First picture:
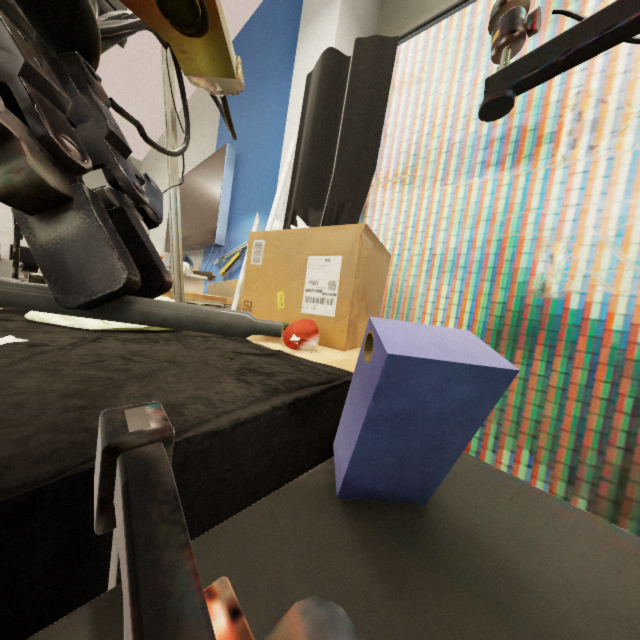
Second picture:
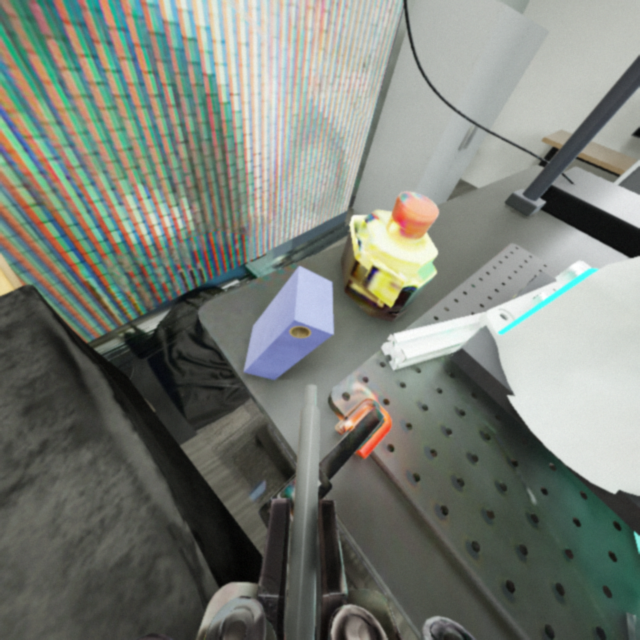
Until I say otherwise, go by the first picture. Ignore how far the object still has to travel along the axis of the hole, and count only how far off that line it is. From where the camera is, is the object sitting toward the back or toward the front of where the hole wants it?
front
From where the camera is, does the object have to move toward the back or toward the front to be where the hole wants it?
back
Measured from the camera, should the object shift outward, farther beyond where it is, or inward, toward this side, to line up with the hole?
Outward
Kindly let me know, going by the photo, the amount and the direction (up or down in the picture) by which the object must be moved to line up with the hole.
Down, 2 mm
